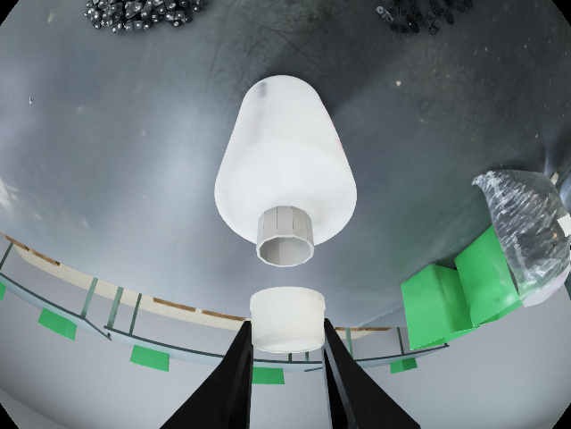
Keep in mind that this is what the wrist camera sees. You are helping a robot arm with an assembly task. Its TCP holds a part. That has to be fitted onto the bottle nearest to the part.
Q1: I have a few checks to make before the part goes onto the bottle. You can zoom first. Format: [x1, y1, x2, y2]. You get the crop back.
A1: [150, 180, 360, 390]
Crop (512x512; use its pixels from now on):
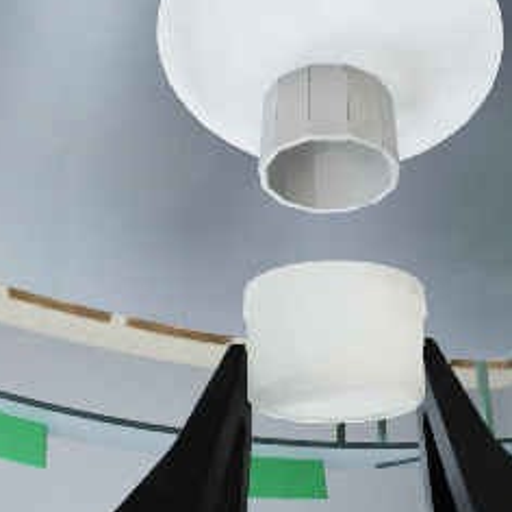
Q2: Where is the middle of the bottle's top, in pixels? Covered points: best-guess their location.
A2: (329, 177)
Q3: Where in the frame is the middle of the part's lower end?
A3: (334, 296)
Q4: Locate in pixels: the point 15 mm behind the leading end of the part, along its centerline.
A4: (336, 359)
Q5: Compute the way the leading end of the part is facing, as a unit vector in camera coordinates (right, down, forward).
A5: [-0.02, -0.71, 0.71]
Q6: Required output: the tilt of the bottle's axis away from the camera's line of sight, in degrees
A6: 57
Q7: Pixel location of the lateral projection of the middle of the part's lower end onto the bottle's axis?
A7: (330, 274)
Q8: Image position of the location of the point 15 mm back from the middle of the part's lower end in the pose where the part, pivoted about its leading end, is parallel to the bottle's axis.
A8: (336, 360)
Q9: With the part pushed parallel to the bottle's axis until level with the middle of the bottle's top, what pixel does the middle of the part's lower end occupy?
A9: (333, 205)
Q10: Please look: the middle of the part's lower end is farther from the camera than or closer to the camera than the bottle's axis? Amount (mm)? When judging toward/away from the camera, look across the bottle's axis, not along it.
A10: 12.8 mm farther
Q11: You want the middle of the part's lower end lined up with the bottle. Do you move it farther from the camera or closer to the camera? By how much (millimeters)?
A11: 12.8 mm closer
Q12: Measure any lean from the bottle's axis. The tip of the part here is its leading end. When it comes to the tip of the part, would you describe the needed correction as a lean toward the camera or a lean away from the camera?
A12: Toward
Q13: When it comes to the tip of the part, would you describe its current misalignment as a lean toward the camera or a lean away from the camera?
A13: Away
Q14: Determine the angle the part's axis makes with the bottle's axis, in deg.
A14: 3
